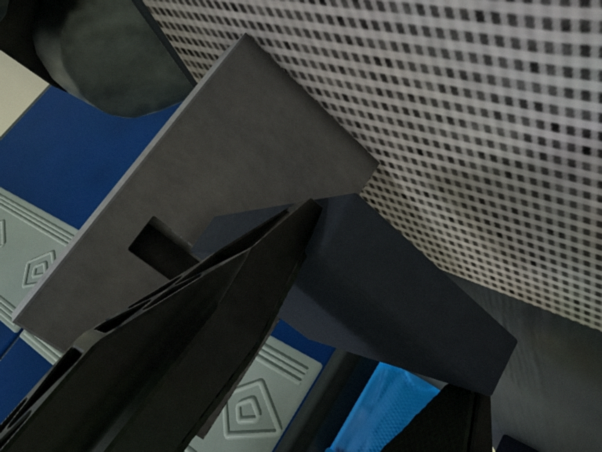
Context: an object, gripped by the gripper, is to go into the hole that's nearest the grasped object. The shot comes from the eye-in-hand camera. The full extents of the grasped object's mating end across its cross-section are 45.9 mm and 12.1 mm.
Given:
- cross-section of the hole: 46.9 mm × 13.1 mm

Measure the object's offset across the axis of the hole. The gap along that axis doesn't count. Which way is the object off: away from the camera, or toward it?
away
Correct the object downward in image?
Yes
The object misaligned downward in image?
No
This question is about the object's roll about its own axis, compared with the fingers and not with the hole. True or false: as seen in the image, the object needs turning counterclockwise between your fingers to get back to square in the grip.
False
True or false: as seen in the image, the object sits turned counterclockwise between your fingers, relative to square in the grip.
True
